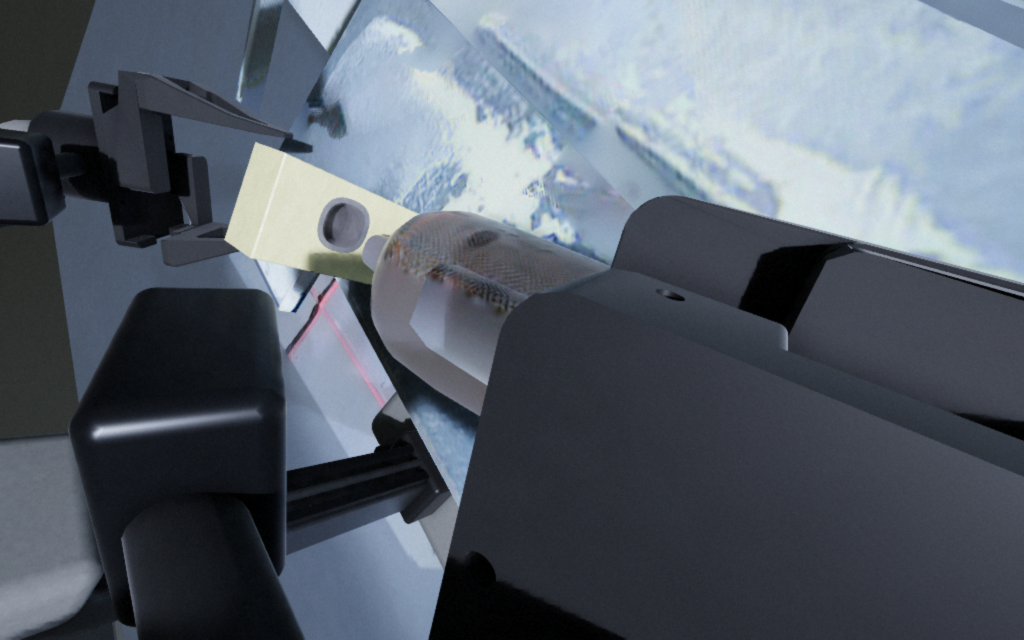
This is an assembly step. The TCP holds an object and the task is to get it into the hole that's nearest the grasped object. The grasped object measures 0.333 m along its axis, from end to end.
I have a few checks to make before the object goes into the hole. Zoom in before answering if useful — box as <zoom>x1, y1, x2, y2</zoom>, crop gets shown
<zoom>270, 140, 500, 370</zoom>
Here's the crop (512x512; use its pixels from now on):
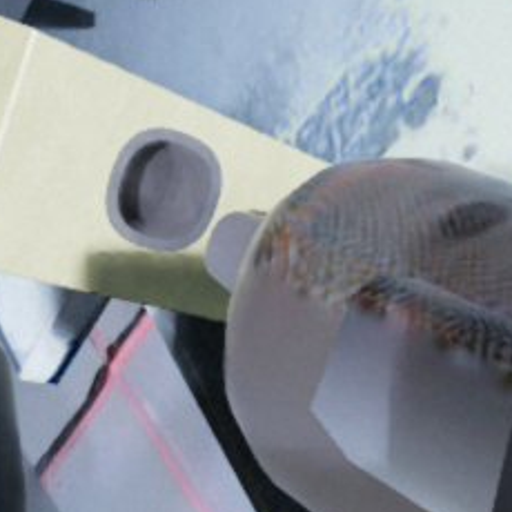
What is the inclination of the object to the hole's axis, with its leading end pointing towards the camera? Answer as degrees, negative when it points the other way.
1
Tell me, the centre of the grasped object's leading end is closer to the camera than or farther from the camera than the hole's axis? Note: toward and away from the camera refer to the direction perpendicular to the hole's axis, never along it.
Farther
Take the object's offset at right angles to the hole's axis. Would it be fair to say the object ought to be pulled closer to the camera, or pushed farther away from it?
pulled
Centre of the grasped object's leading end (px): (239, 248)
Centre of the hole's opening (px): (166, 191)
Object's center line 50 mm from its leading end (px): (399, 330)
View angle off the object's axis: 39°
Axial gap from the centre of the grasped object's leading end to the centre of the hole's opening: 16.0 mm
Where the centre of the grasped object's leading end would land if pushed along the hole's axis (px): (196, 227)
